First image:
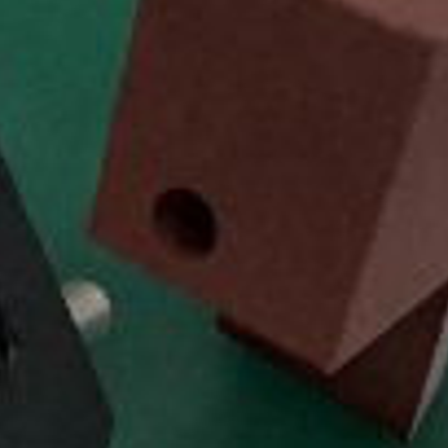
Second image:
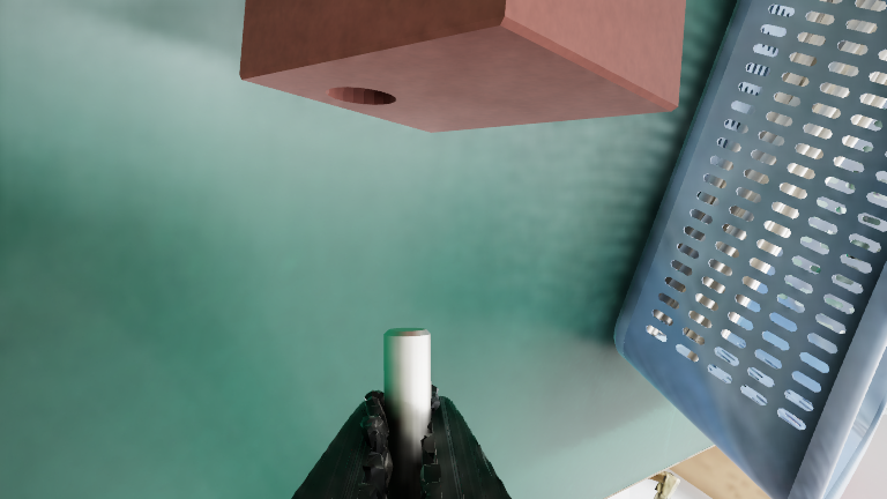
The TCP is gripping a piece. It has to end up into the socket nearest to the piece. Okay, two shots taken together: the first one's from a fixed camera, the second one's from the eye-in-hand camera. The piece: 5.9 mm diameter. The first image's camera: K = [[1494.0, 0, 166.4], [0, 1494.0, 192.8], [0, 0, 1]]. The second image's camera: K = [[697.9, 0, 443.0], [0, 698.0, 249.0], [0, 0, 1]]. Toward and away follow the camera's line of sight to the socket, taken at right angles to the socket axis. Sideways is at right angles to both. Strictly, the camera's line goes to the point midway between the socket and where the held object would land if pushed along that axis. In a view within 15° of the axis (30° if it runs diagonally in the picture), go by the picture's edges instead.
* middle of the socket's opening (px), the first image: (183, 224)
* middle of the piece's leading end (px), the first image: (87, 308)
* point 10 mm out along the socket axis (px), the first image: (132, 252)
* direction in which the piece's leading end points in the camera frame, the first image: [0.49, -0.24, 0.84]
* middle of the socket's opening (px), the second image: (361, 96)
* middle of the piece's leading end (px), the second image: (407, 329)
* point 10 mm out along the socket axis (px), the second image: (354, 175)
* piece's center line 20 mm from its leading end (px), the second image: (408, 486)
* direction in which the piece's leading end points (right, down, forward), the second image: [-0.01, -1.00, 0.02]
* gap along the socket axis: 29 mm
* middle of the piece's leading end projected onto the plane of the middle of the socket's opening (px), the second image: (424, 105)
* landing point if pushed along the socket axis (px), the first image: (244, 218)

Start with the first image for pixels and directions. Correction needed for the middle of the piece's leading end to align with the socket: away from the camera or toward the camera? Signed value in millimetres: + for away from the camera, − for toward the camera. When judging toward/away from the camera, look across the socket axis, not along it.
8

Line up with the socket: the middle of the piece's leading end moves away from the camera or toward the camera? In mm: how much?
away, 8 mm

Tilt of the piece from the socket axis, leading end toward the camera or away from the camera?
away

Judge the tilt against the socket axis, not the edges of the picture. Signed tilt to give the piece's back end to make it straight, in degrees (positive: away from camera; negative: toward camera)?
+4.9°

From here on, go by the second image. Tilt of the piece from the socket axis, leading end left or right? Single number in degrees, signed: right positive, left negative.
-4.9

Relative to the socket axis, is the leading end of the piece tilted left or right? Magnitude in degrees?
left, 4.9°
